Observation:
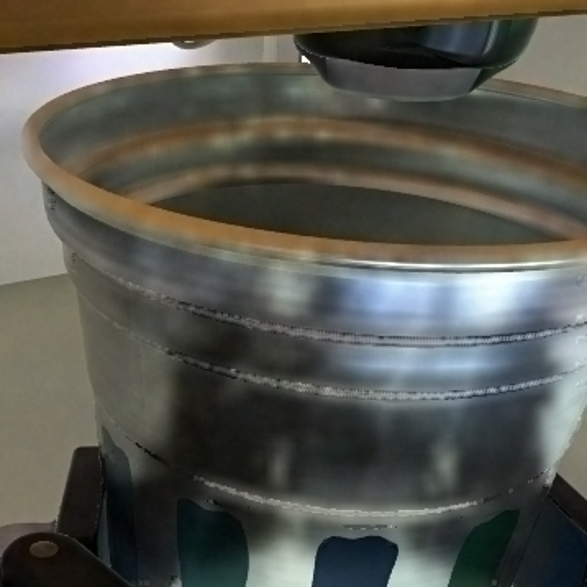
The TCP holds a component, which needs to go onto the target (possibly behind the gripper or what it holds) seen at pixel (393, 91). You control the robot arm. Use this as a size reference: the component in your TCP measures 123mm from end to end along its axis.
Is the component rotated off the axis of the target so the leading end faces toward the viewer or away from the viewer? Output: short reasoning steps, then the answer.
Leading end at (355, 122)
50 mm back along its center line: (316, 411)
If it were straight, that would be at (321, 399)
The difference has a component of 12.9 px toward the viewer
At about 3.34 px/mm, that's 12.9 / 3.34 = 3.9 mm
Its rear end leans asin(3.9 / 50) = 4° that way, so its leading end points away from the viewer
Answer: away
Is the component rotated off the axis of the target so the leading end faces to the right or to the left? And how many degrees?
1° right
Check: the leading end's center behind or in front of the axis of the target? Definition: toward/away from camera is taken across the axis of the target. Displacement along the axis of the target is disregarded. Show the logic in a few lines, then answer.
Leading end at (355, 122), target at (393, 91)
Gap along the axis ≈ 5.5 mm
Pushed straight on, it lands at (360, 83)
Its miss has a component of 6.2 px away from the viewer
Scale that way ≈ 2.09 px/mm
Offset = 6.2 / 2.09 = 3.0 mm
Answer: behind
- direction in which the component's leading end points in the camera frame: [0.02, -0.85, -0.53]
